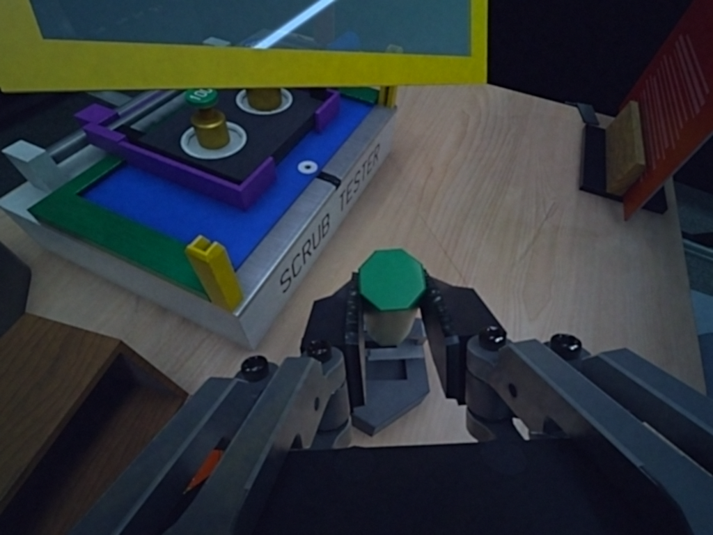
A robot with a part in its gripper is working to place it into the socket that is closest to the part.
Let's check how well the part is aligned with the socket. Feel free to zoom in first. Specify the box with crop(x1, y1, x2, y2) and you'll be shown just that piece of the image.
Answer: crop(240, 145, 630, 535)
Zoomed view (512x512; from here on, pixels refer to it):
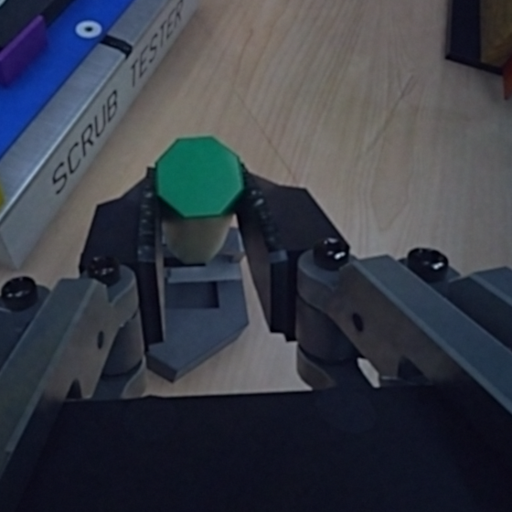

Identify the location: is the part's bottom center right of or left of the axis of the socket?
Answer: right

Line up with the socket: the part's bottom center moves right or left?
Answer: left

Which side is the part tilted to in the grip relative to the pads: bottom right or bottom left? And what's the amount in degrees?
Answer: 0.1° right

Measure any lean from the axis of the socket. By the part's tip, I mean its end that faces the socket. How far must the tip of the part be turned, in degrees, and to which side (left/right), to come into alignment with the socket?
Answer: 2.6 degrees, left

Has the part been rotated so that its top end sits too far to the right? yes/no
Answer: no

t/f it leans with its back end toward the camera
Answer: true

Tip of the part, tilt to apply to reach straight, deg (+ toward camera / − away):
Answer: 16.8°

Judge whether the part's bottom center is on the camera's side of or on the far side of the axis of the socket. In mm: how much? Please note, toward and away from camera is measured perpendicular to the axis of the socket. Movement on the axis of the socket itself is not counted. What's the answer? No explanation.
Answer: 8.3 mm to the far side

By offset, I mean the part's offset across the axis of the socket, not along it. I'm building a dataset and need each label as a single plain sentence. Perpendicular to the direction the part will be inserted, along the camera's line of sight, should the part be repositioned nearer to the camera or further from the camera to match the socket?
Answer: It should be repositioned nearer to the camera.
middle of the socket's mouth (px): [172, 282]
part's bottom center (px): [194, 255]
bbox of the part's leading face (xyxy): [148, 227, 241, 285]
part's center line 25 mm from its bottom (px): [194, 246]
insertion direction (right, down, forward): [-0.06, 0.59, 0.81]
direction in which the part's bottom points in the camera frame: [0.07, 0.36, 0.93]
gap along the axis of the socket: 17.3 mm
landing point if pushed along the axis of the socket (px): [189, 270]
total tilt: 17.0°
